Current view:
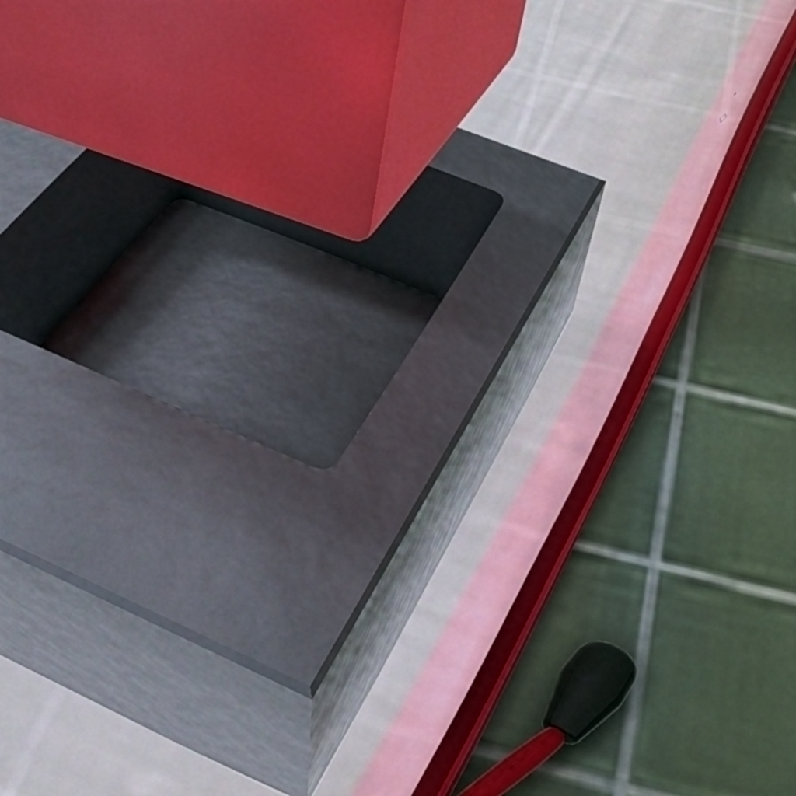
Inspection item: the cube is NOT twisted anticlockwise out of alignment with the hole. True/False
False

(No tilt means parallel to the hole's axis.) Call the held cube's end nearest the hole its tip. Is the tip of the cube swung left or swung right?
It's swung left.

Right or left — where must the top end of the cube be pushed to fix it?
It must be pushed to the left.

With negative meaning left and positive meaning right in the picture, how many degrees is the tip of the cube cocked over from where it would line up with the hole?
-4°

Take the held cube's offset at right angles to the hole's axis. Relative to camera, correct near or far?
Near

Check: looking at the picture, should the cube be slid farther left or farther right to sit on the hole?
Farther left

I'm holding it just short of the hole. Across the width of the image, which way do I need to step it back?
To the left.

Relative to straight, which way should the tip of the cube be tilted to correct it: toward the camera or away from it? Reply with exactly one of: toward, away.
away

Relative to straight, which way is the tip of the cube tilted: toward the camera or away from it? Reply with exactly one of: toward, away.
toward
